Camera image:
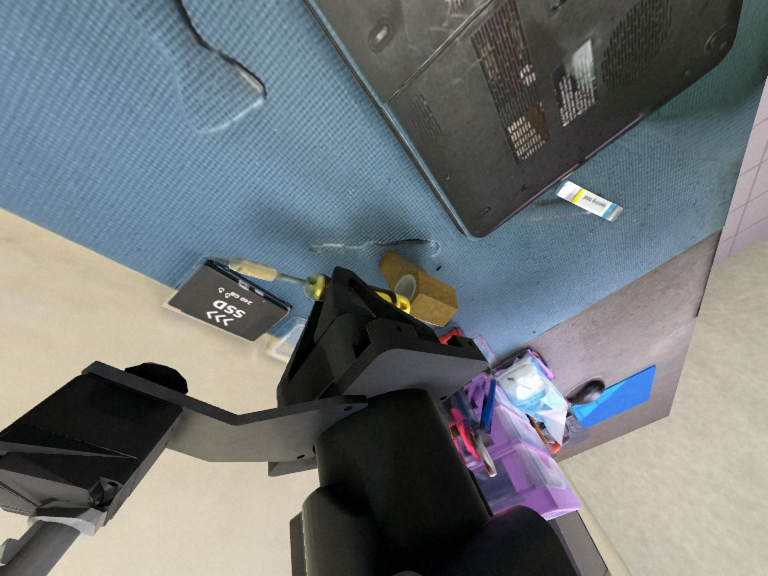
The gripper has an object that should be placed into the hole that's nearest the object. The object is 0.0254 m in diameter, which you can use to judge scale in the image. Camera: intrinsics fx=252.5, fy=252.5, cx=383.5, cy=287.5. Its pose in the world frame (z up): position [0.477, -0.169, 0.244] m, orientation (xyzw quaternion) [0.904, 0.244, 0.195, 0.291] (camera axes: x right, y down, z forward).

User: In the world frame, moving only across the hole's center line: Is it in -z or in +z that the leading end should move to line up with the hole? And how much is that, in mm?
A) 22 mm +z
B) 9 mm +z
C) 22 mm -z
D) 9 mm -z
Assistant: C
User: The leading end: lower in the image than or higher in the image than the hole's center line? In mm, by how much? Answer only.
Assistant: 15 mm lower
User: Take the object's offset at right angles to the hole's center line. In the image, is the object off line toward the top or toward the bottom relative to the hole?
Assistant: Toward the bottom
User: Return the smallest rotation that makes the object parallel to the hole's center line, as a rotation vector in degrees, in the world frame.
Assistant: [0, -8, -1]
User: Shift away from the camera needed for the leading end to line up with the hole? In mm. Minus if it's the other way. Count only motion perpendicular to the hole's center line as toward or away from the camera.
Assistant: +17
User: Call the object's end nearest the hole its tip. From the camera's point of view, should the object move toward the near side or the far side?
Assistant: Toward the far side.
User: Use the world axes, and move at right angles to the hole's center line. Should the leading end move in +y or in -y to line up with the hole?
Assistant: +y
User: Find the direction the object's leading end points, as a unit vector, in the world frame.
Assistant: [0.99, 0.01, -0.13]
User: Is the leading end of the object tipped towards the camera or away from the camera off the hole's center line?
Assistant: away
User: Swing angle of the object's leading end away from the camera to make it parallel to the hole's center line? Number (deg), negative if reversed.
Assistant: -6.1
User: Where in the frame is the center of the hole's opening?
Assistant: (404, 290)
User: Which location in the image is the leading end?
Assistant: (405, 309)
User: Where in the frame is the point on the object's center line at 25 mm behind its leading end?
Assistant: (382, 303)
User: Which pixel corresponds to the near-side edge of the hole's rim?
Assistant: (412, 293)
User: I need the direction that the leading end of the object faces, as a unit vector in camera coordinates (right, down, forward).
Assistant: [0.78, 0.23, 0.58]
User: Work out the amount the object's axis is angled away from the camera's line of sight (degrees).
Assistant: 48.4
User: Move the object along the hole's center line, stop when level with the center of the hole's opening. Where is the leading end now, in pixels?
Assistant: (408, 310)
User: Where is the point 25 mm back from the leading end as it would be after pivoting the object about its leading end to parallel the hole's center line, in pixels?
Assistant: (382, 300)
